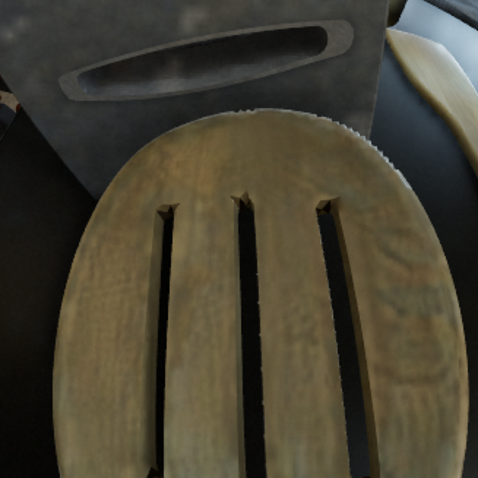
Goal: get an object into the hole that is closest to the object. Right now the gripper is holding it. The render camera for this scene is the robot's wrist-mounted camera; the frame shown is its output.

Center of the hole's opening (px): (194, 66)
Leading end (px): (243, 113)
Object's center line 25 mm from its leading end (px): (239, 209)
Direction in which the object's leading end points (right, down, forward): [-0.02, -0.82, 0.57]
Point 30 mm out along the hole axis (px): (172, 169)
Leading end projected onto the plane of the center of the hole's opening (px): (243, 91)
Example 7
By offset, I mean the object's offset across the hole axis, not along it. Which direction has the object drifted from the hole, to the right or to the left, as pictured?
It has drifted to the right.
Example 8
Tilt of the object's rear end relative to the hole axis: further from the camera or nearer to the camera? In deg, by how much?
1° nearer
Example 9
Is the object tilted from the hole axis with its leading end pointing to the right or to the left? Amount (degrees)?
1° right
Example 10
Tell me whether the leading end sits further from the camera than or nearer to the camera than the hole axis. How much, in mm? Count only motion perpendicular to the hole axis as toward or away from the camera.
5.6 mm further
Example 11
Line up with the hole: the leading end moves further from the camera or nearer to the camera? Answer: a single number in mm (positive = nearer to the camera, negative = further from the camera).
5.6
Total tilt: 2°
